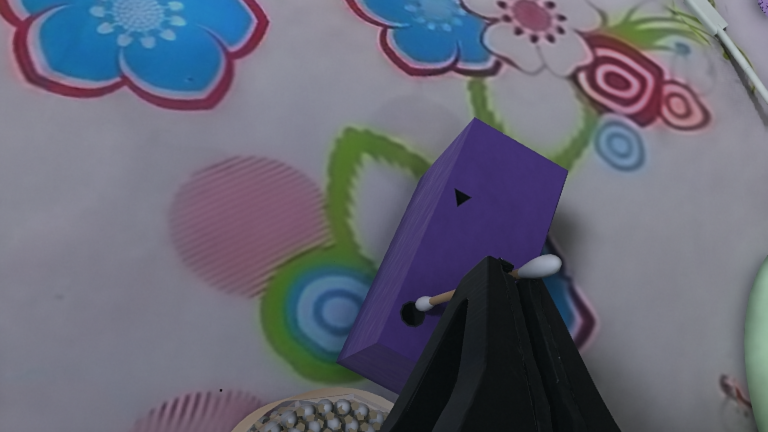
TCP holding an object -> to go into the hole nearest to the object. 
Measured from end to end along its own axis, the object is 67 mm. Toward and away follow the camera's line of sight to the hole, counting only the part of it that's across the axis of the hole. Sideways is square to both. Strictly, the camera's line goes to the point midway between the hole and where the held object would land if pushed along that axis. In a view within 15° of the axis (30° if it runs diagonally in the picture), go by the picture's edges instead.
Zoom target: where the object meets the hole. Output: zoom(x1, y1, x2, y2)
zoom(370, 250, 470, 350)
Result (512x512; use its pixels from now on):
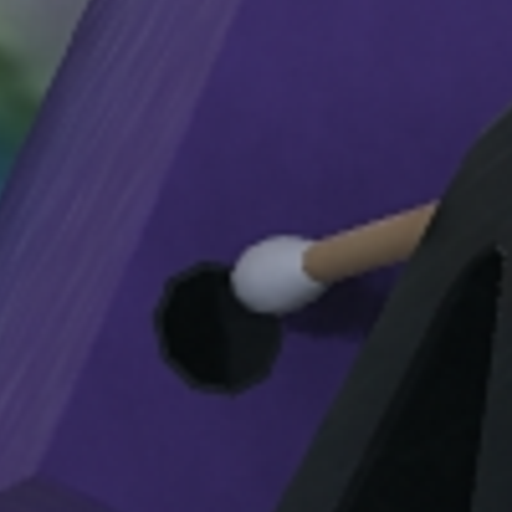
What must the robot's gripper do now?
Swing the object's rear end 5° toward the top of the picture, pivoting on its leading end. Move the object 1.2 mm toward the bottom of the picture and 2.1 mm toward the viewer. Then slide it straight in.
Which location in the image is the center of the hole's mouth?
(218, 328)
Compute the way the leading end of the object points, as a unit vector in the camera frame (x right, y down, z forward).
[-0.32, 0.25, 0.91]
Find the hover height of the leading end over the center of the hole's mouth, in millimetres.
2.3
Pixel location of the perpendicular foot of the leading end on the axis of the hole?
(232, 320)
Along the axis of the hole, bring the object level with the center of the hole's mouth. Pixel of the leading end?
(237, 292)
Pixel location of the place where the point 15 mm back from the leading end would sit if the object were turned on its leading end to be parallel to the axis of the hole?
(352, 227)
